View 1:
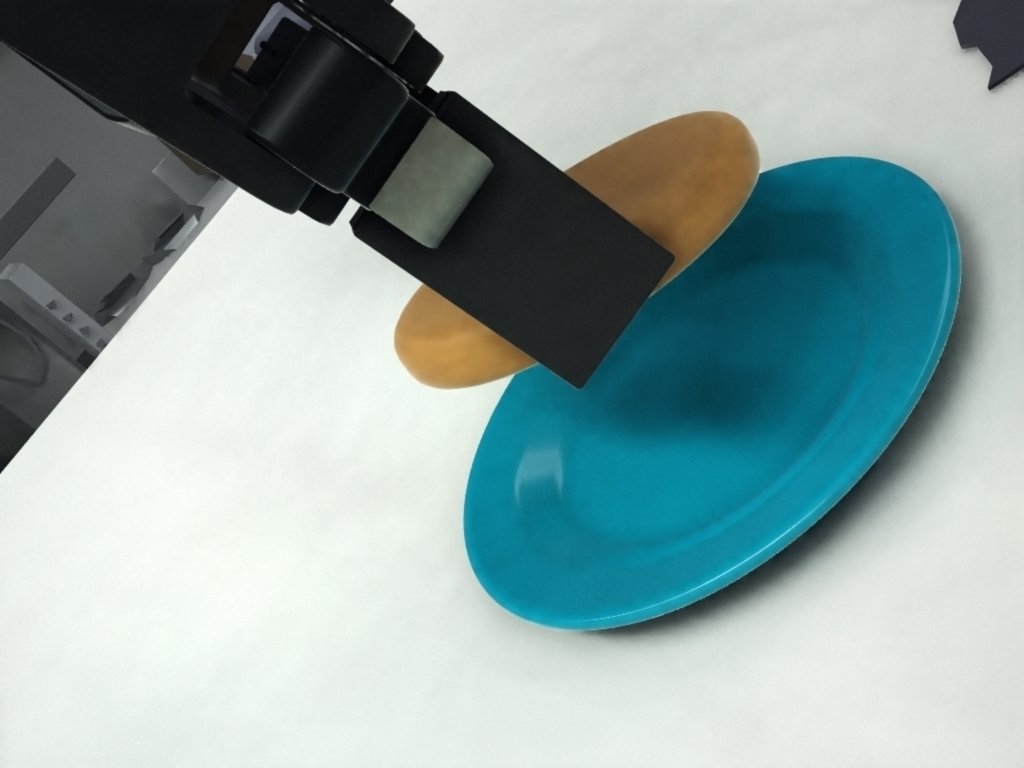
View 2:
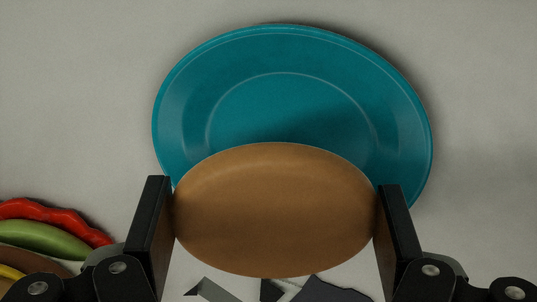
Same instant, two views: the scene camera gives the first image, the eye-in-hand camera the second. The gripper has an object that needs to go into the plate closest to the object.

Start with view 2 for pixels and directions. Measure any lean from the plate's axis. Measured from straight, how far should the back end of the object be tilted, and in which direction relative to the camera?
9°, toward the camera

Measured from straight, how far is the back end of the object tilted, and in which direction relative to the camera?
9°, away from the camera

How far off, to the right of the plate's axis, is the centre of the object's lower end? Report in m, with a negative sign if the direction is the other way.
-0.0004
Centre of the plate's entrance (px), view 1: (682, 371)
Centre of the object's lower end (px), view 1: (587, 271)
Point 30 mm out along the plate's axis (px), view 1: (572, 255)
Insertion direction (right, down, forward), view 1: [0.65, 0.62, 0.44]
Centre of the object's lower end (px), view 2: (274, 204)
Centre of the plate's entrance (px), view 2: (286, 154)
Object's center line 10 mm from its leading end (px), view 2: (274, 230)
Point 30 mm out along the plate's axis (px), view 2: (273, 213)
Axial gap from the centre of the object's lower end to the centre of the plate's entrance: 0.0262 m
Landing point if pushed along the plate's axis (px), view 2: (285, 153)
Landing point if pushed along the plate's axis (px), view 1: (683, 372)
